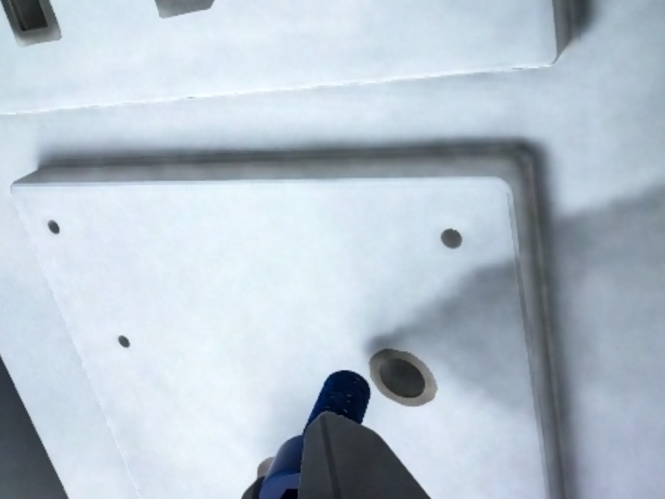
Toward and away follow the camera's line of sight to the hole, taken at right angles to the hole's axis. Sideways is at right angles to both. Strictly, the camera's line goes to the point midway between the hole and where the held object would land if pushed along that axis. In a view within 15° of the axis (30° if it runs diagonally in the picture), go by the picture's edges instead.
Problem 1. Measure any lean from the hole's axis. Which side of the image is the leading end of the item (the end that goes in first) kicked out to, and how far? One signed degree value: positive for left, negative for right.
8°
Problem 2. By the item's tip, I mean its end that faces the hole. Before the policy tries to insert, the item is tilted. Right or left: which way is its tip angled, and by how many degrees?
Left, 8 degrees
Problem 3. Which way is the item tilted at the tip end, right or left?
Left
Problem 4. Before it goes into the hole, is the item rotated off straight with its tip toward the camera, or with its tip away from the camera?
It's rotated with its tip away from the camera.
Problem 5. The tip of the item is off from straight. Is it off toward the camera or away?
away
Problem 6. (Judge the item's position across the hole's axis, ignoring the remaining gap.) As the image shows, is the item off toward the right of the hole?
No
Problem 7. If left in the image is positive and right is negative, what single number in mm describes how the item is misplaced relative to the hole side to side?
+7.1 mm
